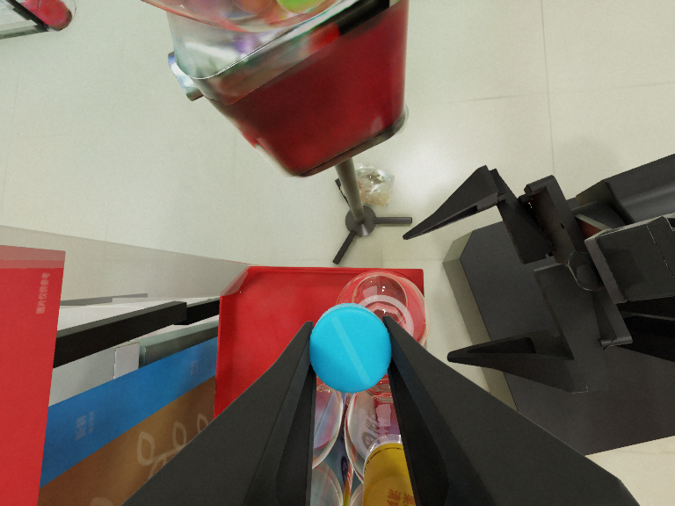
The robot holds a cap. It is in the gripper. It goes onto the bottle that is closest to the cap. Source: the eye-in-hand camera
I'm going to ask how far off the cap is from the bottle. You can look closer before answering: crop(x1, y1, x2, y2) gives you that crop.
crop(230, 260, 450, 480)
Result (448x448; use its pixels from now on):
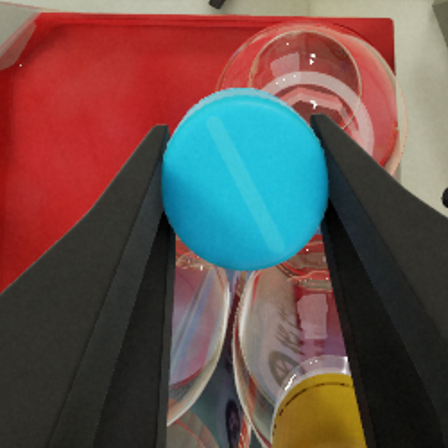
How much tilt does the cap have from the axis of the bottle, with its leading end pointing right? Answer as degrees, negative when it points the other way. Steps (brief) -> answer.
Leading end at [241, 161]
20 mm back along its center line: [244, 182]
If it were straight, that would be at [229, 186]
The difference has a component of 15.5 px right
At about 5.93 px/mm, that's 15.5 / 5.93 = 2.6 mm
Its rear end leans asin(2.6 / 20) = 7° that way, so its leading end points left
=> -7
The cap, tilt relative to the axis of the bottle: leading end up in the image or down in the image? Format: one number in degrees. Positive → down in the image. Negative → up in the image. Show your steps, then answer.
Leading end at [241, 161]
20 mm back along its center line: [244, 182]
If it were straight, that would be at [229, 186]
The difference has a component of 4.3 px up in the image
At about 6.15 px/mm, that's 4.3 / 6.15 = 0.7 mm
Its rear end leans asin(0.7 / 20) = 2° that way, so its leading end points down in the image
=> +2
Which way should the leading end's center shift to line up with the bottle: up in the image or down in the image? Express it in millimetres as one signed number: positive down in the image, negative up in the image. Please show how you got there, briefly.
Leading end at [241, 161], bottle at [307, 151]
Gap along the axis ≈ 6.4 mm
Pushed straight on, it lands at [245, 155]
Its miss has a component of 5.7 px down in the image
Scale that way ≈ 4.81 px/mm
Offset = 5.7 / 4.81 = 1.2 mm
=> -1.2
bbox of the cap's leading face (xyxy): [169, 87, 314, 238]
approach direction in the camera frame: [0.15, 0.10, 0.98]
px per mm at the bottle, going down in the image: 4.8
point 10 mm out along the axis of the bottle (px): [308, 161]
